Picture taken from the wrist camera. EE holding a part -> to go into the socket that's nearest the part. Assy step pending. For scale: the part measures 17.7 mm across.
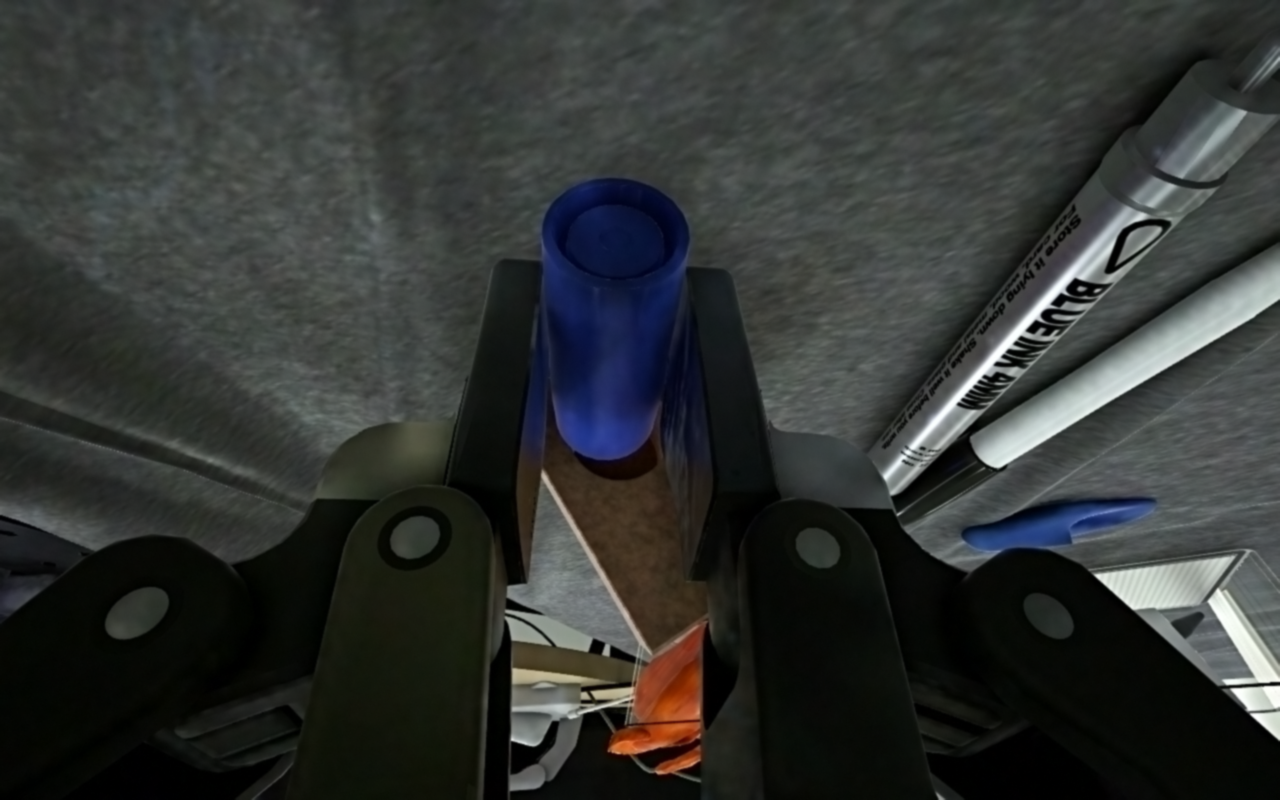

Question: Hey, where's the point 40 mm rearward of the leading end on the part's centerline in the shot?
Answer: (614, 266)
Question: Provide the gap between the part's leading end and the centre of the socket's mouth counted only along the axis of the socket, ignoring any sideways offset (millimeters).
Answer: 8.3 mm
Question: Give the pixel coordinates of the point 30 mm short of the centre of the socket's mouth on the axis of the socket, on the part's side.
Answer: (627, 373)
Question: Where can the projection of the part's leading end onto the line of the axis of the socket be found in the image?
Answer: (621, 416)
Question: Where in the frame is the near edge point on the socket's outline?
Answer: (615, 480)
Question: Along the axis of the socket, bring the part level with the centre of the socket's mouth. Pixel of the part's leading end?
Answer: (604, 428)
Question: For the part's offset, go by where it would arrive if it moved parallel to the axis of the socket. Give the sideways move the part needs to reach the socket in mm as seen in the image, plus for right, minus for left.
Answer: +2.8 mm
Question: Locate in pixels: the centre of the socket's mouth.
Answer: (619, 429)
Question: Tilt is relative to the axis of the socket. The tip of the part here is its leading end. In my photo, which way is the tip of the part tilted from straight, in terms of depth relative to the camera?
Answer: Toward the camera
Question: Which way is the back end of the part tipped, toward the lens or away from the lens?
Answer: Away from the lens
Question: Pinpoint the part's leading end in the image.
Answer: (605, 416)
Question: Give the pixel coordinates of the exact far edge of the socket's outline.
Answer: (624, 380)
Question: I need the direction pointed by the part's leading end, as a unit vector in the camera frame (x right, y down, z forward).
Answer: [-0.08, 0.47, 0.88]
